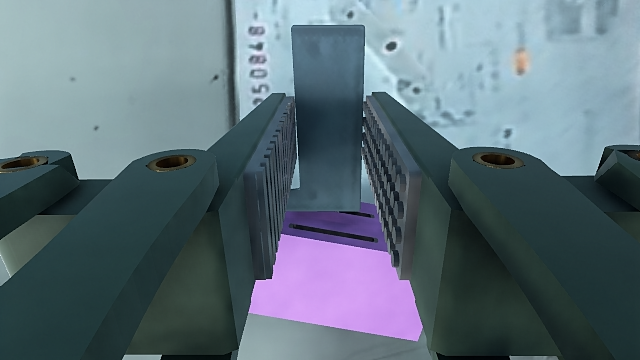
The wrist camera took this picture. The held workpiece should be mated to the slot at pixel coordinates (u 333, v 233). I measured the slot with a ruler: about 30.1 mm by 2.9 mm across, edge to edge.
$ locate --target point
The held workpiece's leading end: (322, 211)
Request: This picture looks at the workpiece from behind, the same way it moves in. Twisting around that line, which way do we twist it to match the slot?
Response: Clockwise.
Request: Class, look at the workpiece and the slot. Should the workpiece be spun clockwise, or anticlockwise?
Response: clockwise
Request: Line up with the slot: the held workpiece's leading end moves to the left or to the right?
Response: right
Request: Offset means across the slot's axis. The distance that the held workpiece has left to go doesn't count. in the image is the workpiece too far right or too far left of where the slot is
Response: too far left
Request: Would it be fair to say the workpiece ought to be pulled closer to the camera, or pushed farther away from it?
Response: pulled
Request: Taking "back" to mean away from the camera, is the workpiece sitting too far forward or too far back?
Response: too far back
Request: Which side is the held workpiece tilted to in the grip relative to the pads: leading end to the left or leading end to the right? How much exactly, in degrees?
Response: left, 2°
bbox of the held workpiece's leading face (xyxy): [284, 209, 359, 213]
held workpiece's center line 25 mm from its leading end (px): (323, 148)
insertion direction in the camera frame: [-0.16, 0.90, 0.41]
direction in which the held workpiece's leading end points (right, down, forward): [-0.02, 0.92, 0.40]
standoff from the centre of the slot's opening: 4.1 mm
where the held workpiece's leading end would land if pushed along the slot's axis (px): (320, 220)
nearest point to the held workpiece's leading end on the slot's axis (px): (335, 223)
